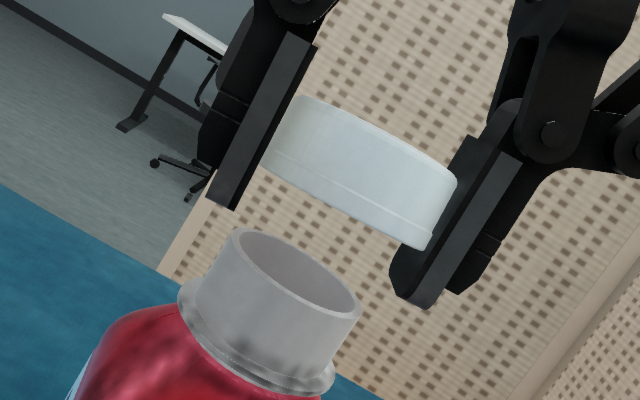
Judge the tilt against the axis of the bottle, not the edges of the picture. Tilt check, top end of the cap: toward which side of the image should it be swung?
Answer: Right
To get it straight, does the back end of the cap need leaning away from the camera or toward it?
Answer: Toward the camera
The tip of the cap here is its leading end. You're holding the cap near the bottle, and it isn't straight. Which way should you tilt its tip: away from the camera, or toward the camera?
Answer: away
